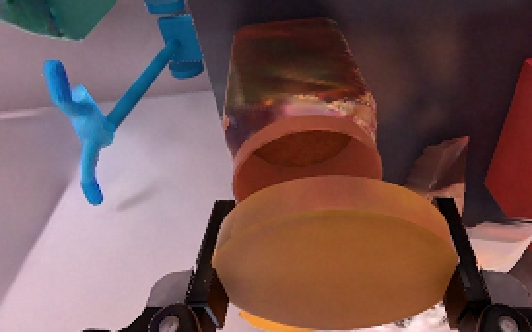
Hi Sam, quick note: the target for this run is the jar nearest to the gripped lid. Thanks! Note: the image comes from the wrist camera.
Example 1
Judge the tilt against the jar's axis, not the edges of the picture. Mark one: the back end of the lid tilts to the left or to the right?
left

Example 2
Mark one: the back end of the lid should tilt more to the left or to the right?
right

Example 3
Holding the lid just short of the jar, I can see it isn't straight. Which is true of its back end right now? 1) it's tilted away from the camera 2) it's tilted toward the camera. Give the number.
2

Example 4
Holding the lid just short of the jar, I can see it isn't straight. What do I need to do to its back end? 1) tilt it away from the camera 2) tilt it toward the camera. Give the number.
1

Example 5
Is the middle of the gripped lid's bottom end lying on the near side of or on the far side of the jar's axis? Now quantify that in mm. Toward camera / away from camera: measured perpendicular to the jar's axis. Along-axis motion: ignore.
Near side, 17.6 mm

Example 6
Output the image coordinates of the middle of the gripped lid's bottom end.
[333, 252]

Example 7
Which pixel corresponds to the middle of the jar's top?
[309, 185]

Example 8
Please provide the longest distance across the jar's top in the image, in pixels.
152 px

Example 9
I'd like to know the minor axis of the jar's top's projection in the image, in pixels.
100 px

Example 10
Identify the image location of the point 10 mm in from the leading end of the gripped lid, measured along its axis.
[333, 281]

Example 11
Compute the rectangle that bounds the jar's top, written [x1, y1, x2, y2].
[231, 127, 383, 229]

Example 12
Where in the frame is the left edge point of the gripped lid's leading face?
[223, 258]

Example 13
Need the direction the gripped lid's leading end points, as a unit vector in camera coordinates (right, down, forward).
[0.01, -0.64, 0.77]

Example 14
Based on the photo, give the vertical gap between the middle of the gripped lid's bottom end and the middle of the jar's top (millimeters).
46.5 mm

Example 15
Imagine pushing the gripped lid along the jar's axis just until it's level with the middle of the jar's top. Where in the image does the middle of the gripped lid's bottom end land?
[315, 159]
